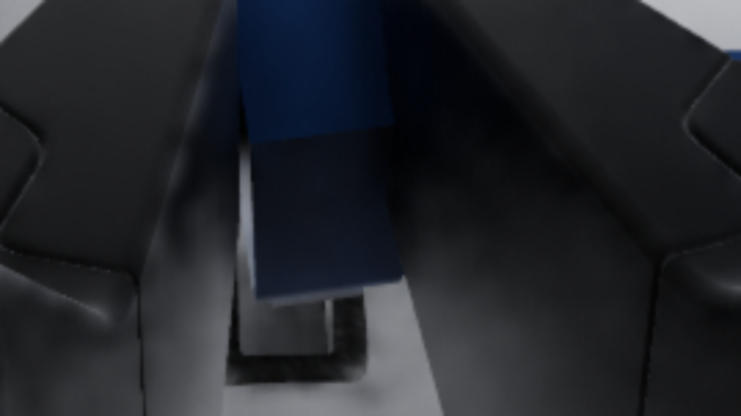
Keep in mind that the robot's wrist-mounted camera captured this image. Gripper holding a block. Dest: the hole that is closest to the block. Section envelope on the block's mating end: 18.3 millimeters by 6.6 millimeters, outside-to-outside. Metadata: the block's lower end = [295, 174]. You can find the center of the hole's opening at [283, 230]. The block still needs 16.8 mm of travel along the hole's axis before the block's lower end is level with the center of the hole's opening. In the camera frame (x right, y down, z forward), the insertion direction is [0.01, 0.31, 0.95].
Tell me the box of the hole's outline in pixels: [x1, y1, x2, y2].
[232, 110, 336, 356]

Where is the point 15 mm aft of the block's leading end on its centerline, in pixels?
[305, 112]

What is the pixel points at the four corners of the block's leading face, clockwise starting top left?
[232, 60], [319, 48], [363, 295], [269, 308]

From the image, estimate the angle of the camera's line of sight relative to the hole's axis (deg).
7 degrees

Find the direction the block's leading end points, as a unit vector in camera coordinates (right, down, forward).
[0.02, 0.43, 0.90]

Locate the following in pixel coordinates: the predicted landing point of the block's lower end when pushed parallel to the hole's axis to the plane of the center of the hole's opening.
[284, 204]

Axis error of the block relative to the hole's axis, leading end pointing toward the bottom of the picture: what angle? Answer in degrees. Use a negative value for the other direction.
7

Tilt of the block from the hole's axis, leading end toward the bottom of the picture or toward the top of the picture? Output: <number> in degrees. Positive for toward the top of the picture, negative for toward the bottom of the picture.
-7

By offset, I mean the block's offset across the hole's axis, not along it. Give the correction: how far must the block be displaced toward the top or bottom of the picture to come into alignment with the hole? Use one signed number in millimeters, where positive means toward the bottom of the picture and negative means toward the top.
+2.1 mm

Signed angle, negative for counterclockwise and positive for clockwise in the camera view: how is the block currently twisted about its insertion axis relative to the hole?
-7°

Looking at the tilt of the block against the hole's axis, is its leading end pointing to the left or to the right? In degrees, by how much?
right, 1 degree
